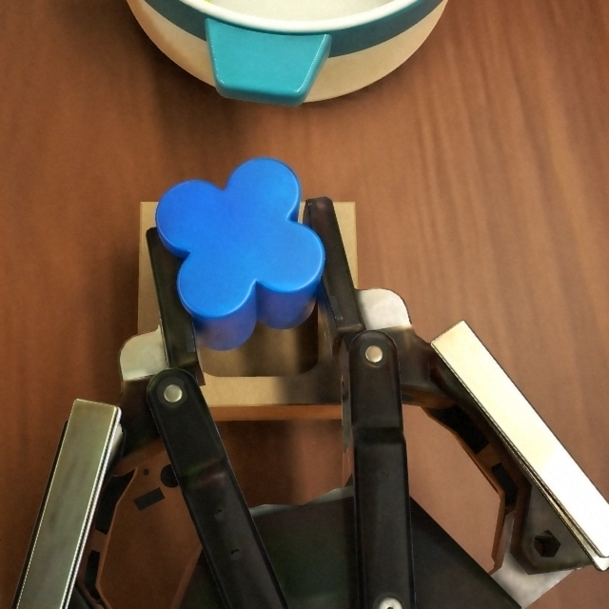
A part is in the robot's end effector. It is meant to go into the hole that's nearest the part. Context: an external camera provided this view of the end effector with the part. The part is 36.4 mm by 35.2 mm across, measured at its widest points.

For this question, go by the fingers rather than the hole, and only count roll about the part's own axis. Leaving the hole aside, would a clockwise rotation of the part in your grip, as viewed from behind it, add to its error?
No

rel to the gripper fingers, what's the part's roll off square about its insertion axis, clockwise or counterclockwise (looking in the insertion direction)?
counterclockwise

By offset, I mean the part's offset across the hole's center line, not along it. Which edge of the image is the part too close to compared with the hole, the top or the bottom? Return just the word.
top

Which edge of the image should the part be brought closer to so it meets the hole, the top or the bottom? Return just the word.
bottom

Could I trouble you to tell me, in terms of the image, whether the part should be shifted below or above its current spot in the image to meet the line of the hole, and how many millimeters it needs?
Below, 7.6 mm

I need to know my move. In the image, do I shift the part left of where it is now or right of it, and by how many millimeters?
Right of it, 3.9 mm

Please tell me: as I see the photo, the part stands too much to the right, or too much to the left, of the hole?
Too much to the left

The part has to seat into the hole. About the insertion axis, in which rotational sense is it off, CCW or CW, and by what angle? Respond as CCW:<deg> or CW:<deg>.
CCW:19
